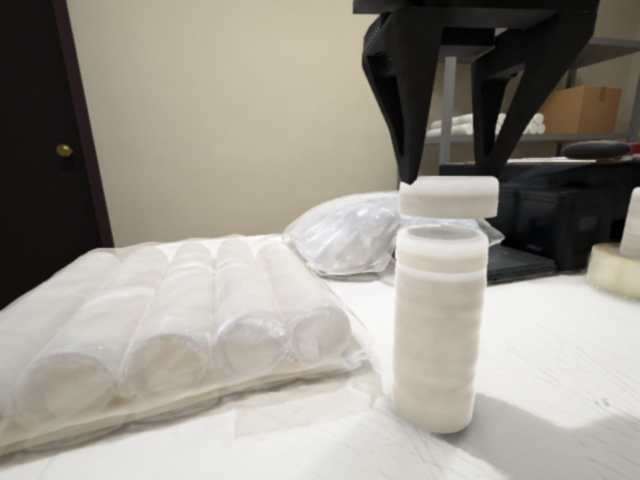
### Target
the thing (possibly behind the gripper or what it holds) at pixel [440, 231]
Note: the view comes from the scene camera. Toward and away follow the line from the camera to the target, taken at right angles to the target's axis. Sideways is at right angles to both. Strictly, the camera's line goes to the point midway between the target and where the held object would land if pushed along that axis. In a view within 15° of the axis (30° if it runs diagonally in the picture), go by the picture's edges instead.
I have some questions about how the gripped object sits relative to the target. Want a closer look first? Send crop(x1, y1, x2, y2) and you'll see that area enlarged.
crop(350, 140, 520, 310)
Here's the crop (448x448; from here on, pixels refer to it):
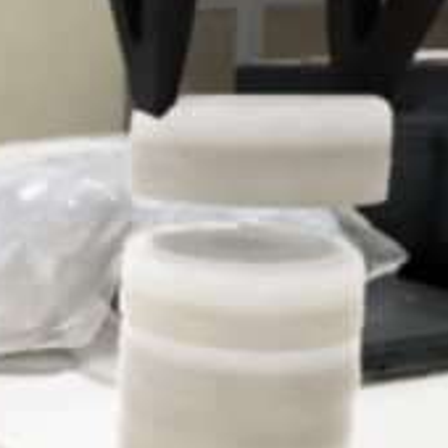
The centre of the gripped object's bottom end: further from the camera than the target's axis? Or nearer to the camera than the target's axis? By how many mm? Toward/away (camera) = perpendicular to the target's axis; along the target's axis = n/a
Can't tell exactly from this view: somewhere between 12.0 mm nearer and 1.0 mm further. A closer look or another angle would help.
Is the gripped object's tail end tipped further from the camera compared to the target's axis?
yes
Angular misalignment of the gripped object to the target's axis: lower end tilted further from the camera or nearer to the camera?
nearer
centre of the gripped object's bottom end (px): (249, 191)
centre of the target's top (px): (239, 241)
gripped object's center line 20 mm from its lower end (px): (256, 100)
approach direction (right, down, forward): [0.03, 0.97, 0.24]
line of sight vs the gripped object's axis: 83 deg
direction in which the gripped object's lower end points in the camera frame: [0.01, 0.98, 0.20]
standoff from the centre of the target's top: 12.3 mm
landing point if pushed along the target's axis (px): (246, 245)
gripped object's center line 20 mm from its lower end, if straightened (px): (255, 100)
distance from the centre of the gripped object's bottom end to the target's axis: 4.7 mm
